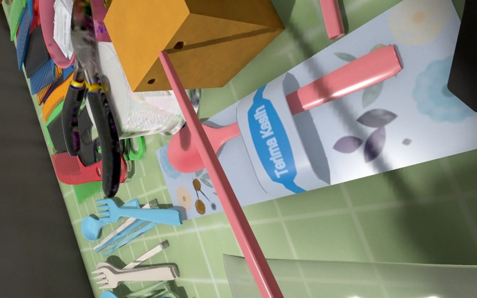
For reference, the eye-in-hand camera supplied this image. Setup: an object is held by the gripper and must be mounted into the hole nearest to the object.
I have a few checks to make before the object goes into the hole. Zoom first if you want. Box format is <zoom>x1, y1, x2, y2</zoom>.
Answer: <zoom>110, 20, 210, 120</zoom>
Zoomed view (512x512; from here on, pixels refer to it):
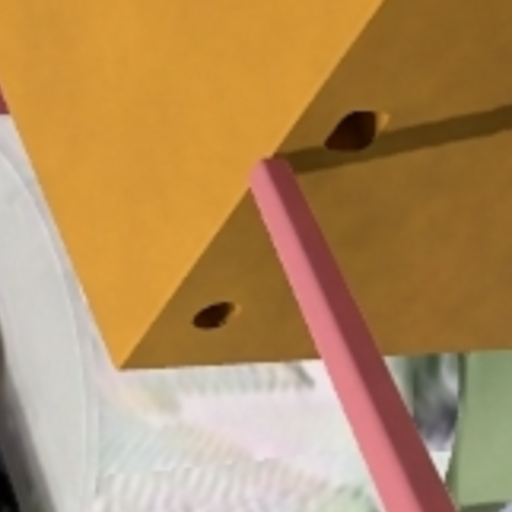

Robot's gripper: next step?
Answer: Swing the object's back end 6 degrees away from the camera, pivoting on its leading end. Shift the object 0.0080 m right. Then slide it straight in.
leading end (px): (267, 171)
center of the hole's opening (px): (356, 131)
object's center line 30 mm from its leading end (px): (407, 477)
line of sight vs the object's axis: 54 degrees
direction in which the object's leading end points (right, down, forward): [-0.42, -0.87, 0.26]
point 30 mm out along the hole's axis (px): (500, 449)

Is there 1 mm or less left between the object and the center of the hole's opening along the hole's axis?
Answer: yes
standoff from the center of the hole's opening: 0.0002 m
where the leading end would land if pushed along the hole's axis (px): (266, 168)
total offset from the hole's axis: 0.0080 m
